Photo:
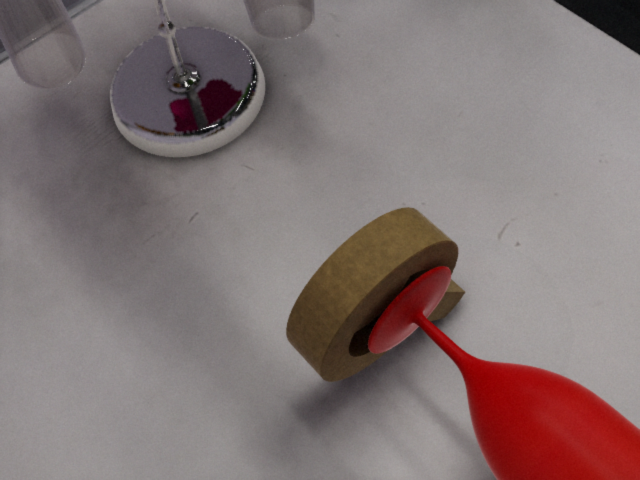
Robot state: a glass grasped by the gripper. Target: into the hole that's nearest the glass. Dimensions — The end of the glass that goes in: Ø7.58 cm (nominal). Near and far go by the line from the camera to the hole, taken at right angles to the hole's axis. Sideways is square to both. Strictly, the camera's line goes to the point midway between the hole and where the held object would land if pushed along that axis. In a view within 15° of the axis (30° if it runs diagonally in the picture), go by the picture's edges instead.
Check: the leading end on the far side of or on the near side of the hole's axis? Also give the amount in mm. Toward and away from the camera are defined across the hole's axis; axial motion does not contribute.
Hard to tell from this view: probably between 2.0 mm to the far side and 12.0 mm to the far side. A closer look or another angle would help.
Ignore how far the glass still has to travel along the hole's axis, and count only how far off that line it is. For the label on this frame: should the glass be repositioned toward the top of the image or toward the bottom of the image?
Bottom
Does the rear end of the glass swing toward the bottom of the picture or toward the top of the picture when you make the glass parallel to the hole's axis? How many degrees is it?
1 degree down
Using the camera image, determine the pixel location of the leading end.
[408, 309]
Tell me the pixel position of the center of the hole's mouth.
[392, 313]
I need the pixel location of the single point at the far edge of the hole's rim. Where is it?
[404, 324]
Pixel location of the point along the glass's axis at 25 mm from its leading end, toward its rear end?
[436, 334]
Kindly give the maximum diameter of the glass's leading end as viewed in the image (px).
114
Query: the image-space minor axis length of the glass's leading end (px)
34
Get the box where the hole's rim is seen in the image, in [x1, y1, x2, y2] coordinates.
[348, 269, 434, 356]
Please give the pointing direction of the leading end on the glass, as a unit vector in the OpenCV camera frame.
[-0.65, -0.62, 0.44]
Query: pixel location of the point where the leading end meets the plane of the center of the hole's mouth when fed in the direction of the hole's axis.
[405, 305]
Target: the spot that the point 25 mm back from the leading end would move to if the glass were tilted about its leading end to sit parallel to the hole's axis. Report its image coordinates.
[435, 335]
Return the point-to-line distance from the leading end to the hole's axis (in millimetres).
12.9
